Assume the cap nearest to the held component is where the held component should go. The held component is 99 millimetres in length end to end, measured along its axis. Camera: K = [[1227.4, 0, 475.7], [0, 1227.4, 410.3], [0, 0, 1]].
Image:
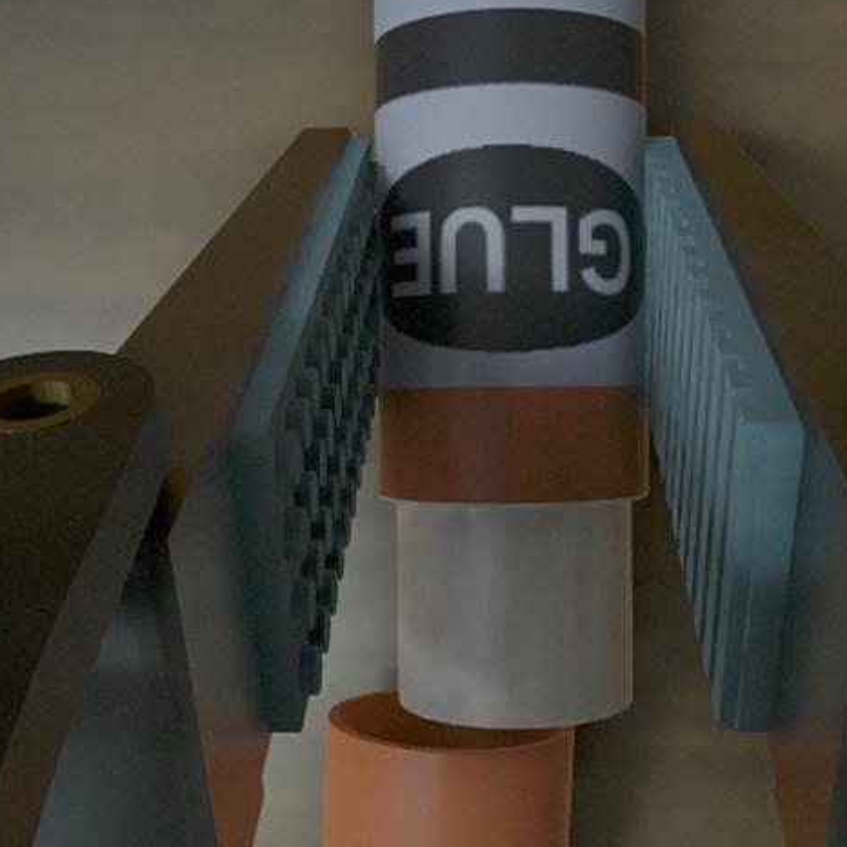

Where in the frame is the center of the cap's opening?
(451, 717)
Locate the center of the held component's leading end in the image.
(515, 697)
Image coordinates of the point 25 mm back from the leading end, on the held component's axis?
(513, 443)
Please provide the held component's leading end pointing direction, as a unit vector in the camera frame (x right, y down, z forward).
[0.01, 1.00, 0.02]
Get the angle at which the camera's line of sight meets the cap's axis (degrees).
76°
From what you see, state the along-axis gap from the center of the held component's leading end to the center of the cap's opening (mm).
5 mm
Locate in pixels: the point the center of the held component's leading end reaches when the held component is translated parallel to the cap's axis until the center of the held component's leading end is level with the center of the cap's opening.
(513, 743)
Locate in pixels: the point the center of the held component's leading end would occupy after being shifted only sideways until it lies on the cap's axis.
(453, 674)
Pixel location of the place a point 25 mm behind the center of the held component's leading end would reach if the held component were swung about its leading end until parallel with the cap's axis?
(527, 443)
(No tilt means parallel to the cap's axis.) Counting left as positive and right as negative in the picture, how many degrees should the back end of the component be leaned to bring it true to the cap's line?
-3°
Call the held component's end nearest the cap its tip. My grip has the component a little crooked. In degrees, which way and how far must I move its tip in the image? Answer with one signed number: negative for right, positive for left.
3°
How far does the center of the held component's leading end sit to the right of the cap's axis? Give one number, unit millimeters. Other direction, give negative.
6
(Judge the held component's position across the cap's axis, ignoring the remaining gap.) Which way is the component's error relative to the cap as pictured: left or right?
Right
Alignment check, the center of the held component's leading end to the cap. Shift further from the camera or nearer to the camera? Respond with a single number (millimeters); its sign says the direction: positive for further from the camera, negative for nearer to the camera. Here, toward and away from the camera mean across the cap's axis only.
9
